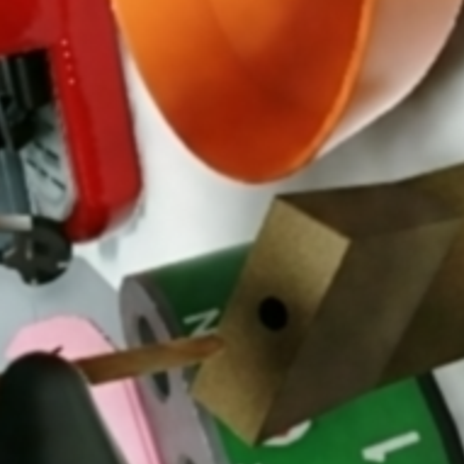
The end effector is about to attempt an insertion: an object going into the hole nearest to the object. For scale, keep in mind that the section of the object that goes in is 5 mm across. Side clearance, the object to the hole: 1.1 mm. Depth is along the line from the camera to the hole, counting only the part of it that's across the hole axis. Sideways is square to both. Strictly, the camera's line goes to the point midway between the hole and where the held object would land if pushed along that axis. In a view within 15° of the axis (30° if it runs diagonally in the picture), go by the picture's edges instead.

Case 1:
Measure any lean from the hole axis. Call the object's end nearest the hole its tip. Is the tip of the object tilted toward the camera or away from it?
away

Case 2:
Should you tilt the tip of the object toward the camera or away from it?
toward

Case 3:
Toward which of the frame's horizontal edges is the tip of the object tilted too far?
Toward the bottom edge

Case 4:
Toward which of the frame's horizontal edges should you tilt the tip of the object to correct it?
Toward the top edge

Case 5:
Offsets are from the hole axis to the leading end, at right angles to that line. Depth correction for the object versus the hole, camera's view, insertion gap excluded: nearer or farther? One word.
nearer

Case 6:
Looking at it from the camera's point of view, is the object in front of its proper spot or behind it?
behind

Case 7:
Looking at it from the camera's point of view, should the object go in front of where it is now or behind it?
front

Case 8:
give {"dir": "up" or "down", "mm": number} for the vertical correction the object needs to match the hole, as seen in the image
{"dir": "up", "mm": 2.9}

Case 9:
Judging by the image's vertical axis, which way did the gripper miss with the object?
Down

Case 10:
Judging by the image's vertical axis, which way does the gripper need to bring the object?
Up
